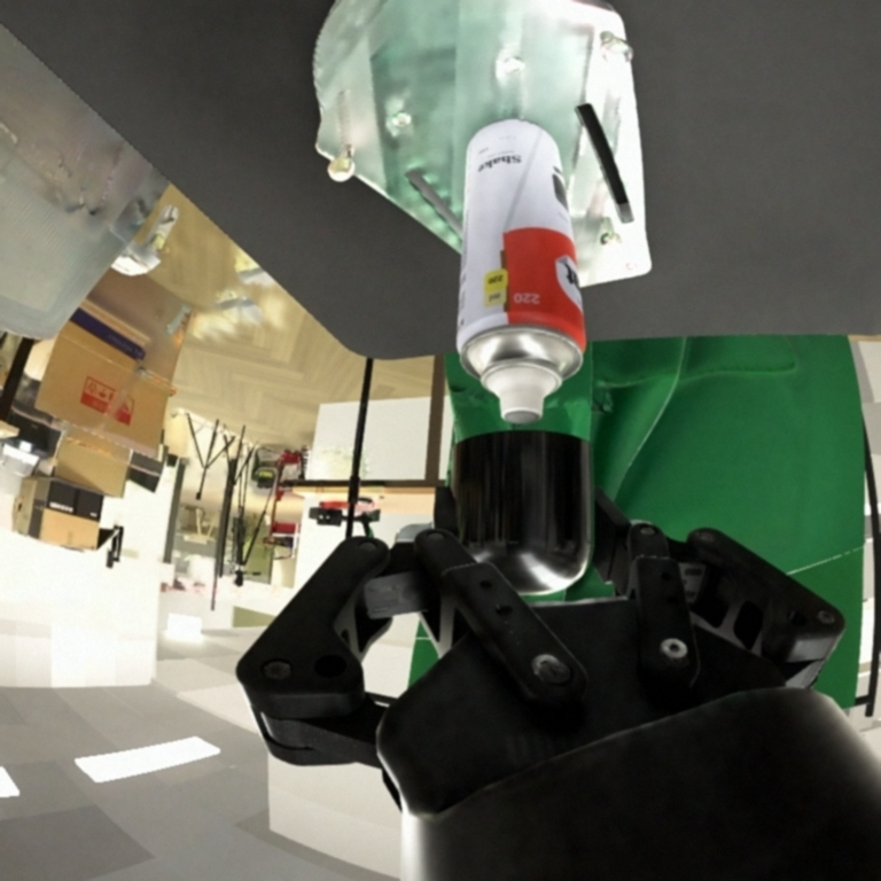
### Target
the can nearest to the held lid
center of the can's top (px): (521, 417)
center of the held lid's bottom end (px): (522, 451)
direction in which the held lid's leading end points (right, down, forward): [0.04, -0.96, 0.29]
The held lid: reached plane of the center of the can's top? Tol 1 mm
no
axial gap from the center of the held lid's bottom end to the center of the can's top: 12.7 mm
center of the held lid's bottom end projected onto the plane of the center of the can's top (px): (522, 420)
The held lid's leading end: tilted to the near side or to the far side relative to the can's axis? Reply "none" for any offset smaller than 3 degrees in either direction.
none
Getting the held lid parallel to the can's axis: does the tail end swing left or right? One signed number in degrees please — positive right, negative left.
-1
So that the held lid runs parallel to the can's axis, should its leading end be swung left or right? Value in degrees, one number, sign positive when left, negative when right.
-1
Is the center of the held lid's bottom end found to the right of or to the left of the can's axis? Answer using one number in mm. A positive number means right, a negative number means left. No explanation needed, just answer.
0.4
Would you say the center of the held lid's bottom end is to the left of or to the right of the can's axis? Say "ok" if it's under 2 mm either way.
ok
